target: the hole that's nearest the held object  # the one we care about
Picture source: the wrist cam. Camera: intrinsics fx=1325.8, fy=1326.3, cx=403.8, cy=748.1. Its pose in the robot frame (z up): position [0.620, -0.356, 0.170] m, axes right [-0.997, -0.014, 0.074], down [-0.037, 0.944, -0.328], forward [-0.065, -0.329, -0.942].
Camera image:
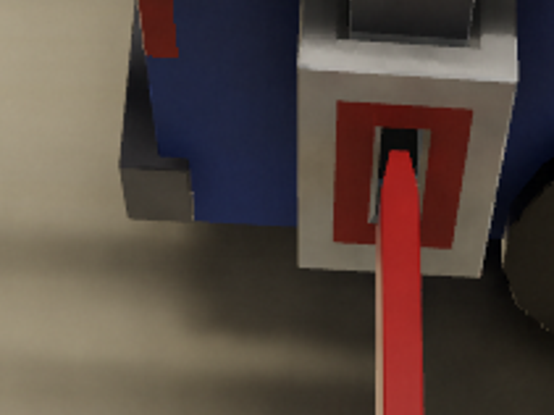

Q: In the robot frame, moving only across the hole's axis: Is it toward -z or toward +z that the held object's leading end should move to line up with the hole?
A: -z
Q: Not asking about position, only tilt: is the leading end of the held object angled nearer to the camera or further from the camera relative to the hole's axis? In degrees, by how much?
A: 11° nearer
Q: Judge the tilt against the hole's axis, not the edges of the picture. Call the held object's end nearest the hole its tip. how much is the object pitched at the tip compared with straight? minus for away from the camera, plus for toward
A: +11°
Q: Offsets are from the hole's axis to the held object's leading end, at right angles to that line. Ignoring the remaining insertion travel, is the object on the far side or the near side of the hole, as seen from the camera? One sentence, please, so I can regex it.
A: It is on the near side.
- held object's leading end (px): (397, 165)
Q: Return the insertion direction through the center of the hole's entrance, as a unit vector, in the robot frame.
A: [0.00, -1.00, 0.01]
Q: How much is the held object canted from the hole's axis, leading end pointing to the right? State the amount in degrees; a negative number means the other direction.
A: -1
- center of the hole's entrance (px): (398, 178)
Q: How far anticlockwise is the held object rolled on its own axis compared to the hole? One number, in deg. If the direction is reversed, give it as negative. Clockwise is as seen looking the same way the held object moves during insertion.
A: 0
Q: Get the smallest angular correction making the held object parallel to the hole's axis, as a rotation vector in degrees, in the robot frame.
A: [11, 0, -2]
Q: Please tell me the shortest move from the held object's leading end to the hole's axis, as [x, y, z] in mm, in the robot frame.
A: [-0.5, -0.1, -5.4]
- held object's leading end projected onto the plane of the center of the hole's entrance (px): (397, 141)
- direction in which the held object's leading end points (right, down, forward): [0.00, -0.99, 0.13]
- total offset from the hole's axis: 5.4 mm
